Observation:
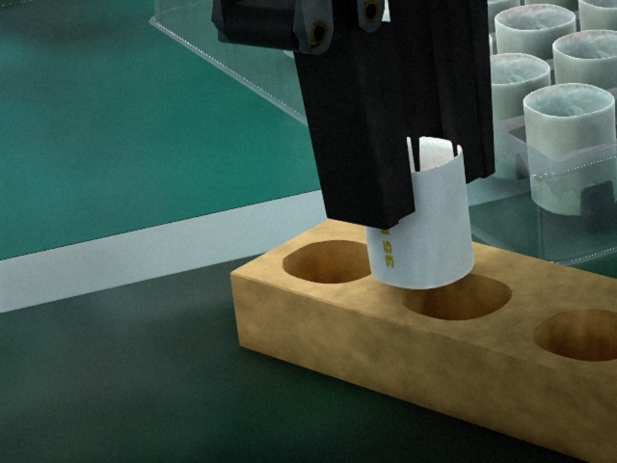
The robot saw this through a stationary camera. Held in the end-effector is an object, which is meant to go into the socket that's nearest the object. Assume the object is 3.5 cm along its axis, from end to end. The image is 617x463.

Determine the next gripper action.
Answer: Tilt the object's tail end 2.0° right and 2.0° towards the camera, pivoting on its bottom. Shift the object 8.9 mm right and 3.6 mm towards the camera. Then push it straight in.
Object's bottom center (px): (421, 270)
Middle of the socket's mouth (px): (455, 295)
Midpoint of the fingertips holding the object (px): (411, 187)
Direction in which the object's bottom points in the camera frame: [0.14, 0.92, 0.37]
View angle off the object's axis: 66.8°
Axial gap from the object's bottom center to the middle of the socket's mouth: 7.0 mm
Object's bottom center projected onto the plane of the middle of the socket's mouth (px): (423, 292)
